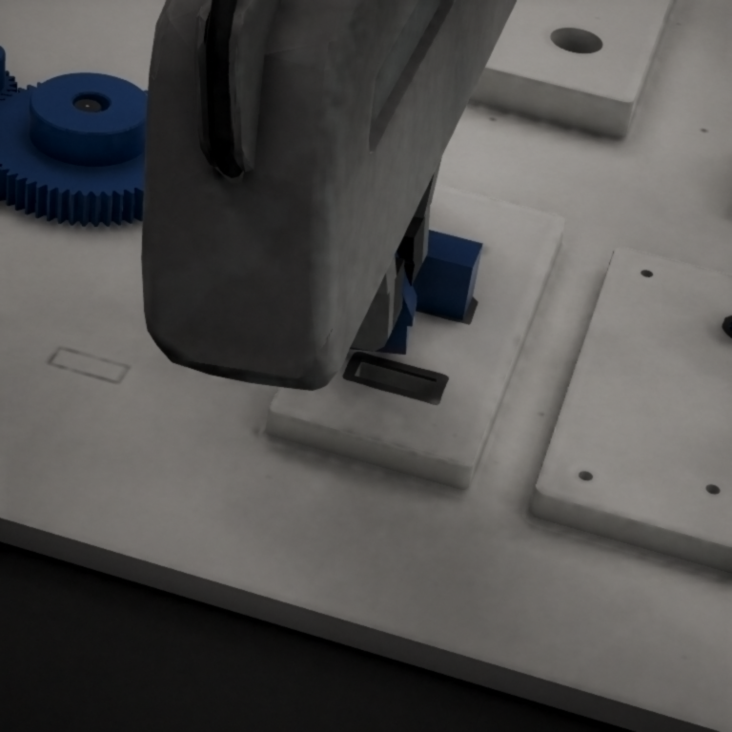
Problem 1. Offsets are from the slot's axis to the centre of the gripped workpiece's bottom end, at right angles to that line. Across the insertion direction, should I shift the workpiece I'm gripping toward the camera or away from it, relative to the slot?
I should shift it toward the camera.
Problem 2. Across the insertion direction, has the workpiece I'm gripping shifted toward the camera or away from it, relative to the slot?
It has shifted away from the camera.
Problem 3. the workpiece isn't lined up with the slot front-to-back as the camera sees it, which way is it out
back, away from the camera
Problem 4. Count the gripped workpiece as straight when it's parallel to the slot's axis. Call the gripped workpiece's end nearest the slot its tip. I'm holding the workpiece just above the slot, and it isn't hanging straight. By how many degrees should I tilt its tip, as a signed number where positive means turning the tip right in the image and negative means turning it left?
-6°
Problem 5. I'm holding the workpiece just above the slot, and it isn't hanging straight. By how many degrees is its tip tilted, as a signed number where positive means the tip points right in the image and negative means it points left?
6°
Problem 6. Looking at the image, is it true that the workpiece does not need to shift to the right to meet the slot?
No
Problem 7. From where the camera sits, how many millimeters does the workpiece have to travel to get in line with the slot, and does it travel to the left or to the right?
7.7 mm, to the right
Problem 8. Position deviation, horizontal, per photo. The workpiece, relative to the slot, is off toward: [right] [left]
Left
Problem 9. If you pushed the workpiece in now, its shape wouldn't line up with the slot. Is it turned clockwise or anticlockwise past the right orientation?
It's turned anticlockwise past it.
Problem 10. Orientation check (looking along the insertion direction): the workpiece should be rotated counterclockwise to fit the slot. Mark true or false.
False
